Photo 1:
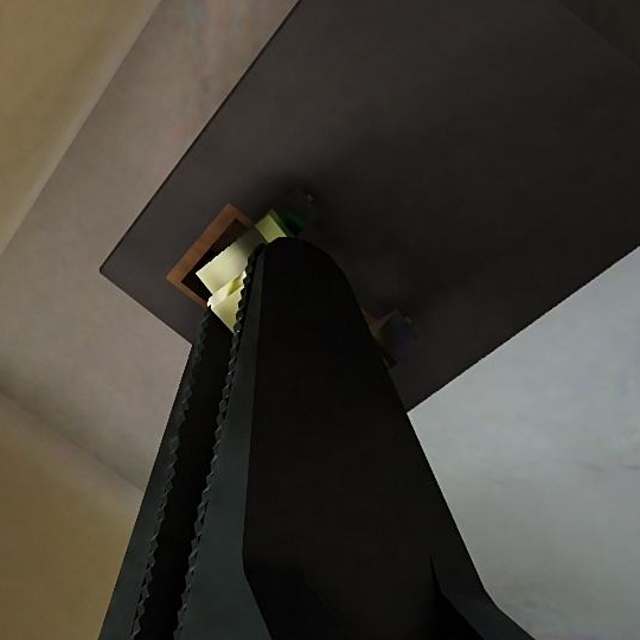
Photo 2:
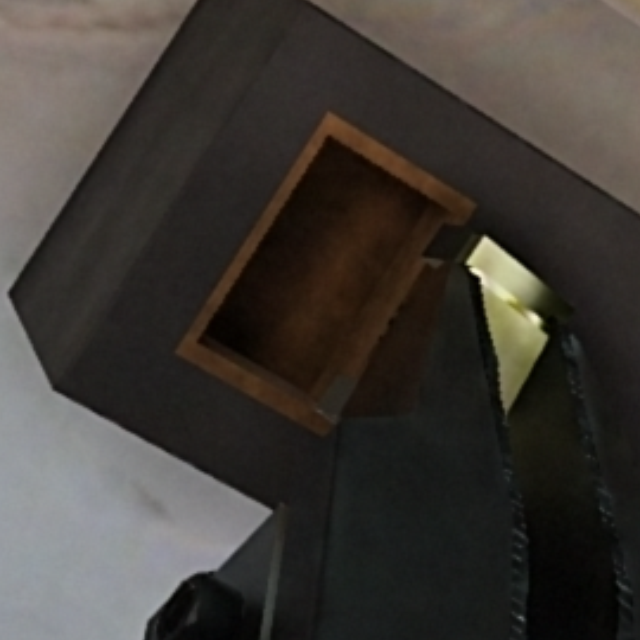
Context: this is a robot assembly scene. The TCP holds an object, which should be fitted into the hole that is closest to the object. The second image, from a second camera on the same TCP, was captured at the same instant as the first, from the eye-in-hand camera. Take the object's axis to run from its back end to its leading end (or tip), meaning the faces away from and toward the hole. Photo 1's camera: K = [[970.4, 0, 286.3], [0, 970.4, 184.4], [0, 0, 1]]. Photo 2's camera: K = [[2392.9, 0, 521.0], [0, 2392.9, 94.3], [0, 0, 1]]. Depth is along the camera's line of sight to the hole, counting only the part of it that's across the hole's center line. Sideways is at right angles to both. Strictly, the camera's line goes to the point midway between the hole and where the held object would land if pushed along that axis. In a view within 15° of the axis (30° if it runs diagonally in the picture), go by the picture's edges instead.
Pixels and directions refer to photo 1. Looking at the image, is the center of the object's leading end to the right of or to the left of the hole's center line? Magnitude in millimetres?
right, 3 mm
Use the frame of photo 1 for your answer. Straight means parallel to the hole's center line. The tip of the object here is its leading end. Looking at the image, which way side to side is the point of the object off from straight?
Right
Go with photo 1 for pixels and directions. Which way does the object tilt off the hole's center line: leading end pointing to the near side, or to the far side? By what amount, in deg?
far side, 2.8°
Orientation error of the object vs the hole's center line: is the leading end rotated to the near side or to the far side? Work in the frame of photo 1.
far side
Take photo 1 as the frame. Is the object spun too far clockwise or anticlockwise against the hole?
clockwise
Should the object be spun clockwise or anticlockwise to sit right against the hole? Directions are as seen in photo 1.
anticlockwise
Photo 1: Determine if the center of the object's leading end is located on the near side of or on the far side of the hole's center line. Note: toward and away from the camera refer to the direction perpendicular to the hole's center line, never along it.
near side
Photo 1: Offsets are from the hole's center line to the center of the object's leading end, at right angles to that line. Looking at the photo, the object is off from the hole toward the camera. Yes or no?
Yes
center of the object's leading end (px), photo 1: [330, 277]
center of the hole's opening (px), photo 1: [278, 307]
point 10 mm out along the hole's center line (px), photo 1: [236, 377]
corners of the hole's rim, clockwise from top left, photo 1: [235, 217], [382, 334], [317, 388], [180, 281]
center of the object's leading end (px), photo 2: [422, 353]
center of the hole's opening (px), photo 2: [328, 277]
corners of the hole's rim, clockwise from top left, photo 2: [328, 134], [456, 214], [328, 417], [196, 342]
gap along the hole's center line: 2 mm
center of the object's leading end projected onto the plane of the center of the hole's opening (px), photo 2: [416, 348]
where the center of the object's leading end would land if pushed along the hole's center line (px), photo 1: [336, 267]
